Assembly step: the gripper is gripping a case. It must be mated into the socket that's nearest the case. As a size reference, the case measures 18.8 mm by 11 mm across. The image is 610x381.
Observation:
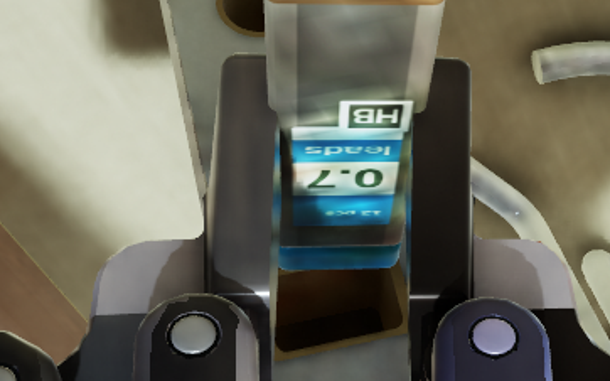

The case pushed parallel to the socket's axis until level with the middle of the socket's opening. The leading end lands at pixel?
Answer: (332, 294)
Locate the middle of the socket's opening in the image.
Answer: (333, 302)
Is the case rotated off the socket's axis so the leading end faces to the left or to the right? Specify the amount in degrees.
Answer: 0°
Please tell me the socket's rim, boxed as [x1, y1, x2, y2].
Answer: [261, 254, 405, 354]
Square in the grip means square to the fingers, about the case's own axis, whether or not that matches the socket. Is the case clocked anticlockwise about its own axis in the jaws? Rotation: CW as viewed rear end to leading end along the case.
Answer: Yes
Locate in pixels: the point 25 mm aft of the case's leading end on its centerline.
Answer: (341, 166)
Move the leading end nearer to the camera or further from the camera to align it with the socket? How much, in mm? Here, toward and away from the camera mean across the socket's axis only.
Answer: 1.6 mm nearer
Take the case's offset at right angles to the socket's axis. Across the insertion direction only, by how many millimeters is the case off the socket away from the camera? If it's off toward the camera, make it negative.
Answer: +1.6 mm
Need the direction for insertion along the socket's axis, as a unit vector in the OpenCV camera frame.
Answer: [-0.15, 0.48, 0.86]
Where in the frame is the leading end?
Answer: (336, 240)
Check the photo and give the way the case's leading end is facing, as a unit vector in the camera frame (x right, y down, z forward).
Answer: [-0.14, 0.46, 0.88]
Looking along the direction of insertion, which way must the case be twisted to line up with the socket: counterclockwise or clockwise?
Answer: counterclockwise
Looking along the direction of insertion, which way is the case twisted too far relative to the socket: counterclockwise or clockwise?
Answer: clockwise
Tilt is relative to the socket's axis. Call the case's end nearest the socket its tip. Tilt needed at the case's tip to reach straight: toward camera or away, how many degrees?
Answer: Toward, 2°
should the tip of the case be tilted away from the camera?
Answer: no
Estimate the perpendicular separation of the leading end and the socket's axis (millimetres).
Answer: 1.6
